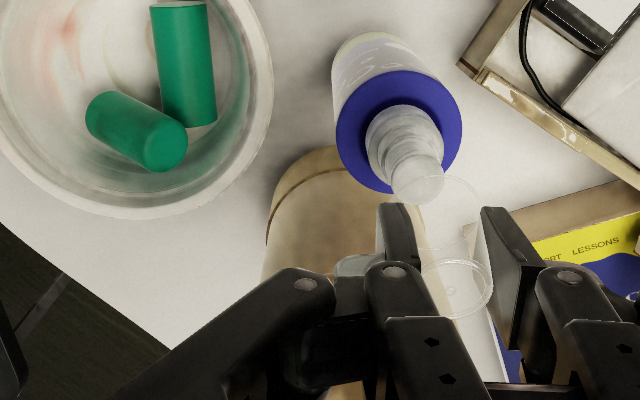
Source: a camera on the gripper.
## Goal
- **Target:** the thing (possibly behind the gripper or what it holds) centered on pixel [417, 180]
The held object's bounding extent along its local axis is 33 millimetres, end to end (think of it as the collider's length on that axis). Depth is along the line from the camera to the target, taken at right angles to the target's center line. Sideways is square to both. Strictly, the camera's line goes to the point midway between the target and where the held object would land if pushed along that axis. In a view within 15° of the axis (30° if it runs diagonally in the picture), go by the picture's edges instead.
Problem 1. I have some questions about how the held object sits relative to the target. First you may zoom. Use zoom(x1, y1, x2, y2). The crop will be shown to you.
zoom(360, 120, 550, 310)
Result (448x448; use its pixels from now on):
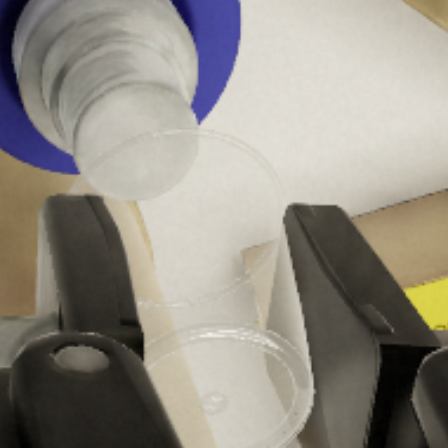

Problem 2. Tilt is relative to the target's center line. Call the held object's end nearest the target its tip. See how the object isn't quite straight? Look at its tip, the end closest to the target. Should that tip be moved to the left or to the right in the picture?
Left

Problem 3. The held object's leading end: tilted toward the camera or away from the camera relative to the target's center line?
toward

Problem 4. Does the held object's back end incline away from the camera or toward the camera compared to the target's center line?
away

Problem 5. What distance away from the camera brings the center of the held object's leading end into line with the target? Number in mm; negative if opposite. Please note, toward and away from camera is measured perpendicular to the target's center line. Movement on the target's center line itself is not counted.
-3

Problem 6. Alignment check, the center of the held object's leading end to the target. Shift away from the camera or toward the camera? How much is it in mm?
toward, 3 mm
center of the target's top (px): (136,143)
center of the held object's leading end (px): (173,219)
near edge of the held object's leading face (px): (135,133)
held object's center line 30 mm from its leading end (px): (209,384)
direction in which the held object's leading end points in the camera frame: [0.02, -0.57, 0.82]
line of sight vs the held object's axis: 37.0°
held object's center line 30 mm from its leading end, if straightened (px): (220,333)
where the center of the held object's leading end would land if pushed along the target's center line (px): (148,159)
